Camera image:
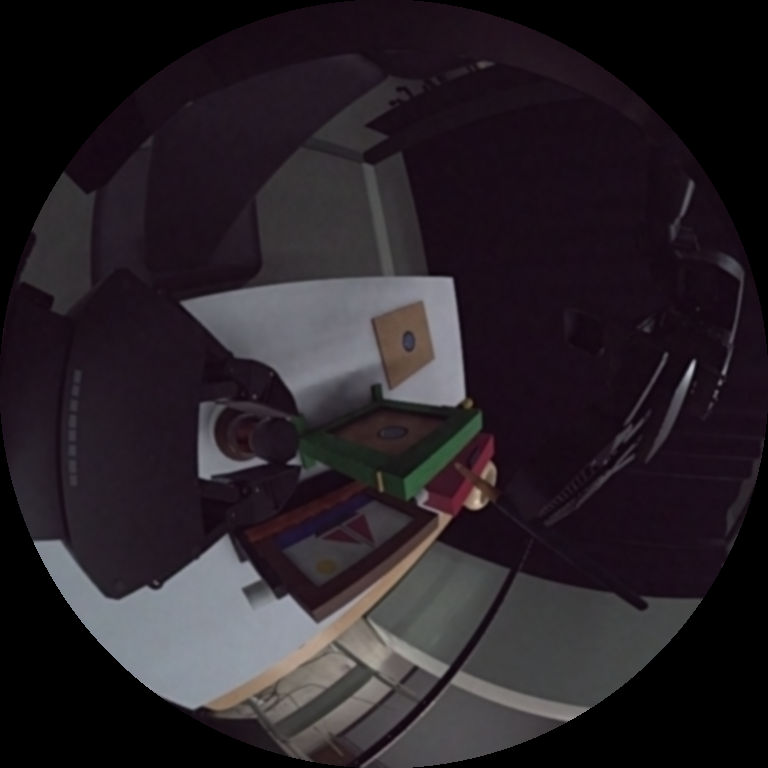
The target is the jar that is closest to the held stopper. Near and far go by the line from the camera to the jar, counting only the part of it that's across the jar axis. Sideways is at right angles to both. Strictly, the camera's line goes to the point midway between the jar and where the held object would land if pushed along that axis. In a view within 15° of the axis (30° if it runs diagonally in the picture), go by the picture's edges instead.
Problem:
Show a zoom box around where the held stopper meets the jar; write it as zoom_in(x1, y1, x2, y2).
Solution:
zoom_in(200, 390, 300, 490)
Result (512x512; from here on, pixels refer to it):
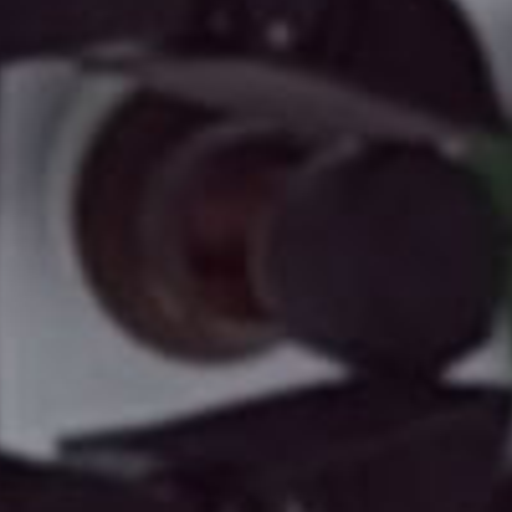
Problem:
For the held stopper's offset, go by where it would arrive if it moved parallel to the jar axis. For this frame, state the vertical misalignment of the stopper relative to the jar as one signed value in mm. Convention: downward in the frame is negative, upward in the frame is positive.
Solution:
+1.5 mm
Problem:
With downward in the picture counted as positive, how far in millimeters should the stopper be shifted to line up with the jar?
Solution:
+1.5 mm
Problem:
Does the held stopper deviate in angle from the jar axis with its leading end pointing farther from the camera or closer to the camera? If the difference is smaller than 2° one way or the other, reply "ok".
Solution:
Closer
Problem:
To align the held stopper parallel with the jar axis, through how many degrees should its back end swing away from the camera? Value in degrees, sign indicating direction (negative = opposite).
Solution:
-8
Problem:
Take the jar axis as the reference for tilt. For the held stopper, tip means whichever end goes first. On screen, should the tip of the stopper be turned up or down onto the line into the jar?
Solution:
up
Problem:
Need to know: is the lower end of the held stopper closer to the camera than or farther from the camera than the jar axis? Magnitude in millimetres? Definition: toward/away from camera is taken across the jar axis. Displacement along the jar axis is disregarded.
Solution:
Farther, 1.8 mm
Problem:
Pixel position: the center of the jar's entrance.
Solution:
(261, 244)
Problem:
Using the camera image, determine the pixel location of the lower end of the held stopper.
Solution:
(299, 258)
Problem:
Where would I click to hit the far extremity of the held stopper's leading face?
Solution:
(344, 292)
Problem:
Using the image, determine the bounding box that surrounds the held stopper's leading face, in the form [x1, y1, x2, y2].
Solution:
[245, 189, 350, 327]
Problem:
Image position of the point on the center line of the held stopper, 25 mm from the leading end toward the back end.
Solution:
(413, 260)
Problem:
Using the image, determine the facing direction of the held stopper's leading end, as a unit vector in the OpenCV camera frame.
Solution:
[-0.91, 0.13, 0.40]
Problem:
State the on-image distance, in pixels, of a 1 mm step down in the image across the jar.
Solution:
6.4
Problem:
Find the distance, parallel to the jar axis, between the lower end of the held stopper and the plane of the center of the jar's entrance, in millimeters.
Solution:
10.4 mm
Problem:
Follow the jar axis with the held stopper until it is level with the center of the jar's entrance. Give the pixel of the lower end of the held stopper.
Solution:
(275, 242)
